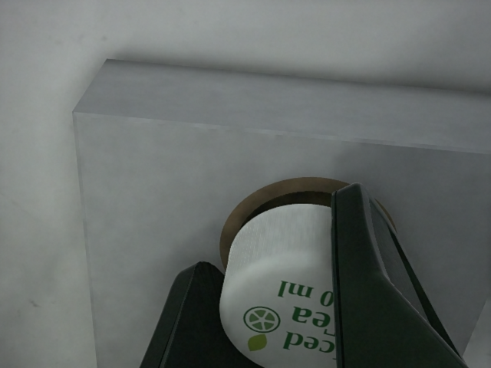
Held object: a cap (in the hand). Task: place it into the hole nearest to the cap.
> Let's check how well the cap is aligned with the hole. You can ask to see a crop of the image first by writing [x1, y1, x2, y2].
[150, 90, 420, 360]
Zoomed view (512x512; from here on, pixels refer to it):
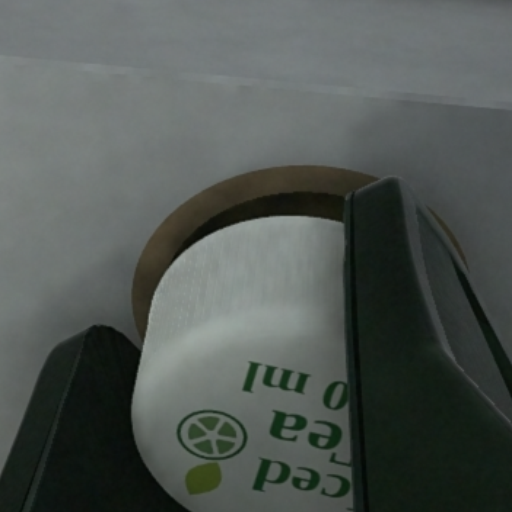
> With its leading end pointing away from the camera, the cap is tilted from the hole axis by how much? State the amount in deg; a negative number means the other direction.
0.9
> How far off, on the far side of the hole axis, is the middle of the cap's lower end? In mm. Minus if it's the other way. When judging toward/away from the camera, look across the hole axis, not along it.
-4.8
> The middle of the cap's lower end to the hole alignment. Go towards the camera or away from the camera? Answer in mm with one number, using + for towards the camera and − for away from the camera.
-4.8
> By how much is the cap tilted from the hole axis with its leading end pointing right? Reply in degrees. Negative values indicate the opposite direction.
4.3
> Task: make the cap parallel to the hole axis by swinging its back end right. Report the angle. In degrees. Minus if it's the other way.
4.3
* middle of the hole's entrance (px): (299, 305)
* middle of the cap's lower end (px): (295, 335)
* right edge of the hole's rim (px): (440, 299)
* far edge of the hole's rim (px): (305, 404)
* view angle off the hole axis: 40.2°
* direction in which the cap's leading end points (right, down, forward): [0.13, -0.54, 0.83]
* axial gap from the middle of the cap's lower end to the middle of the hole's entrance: 10.4 mm
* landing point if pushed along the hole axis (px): (292, 272)
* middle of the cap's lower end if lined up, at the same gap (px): (303, 369)
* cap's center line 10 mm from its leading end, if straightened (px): (299, 404)
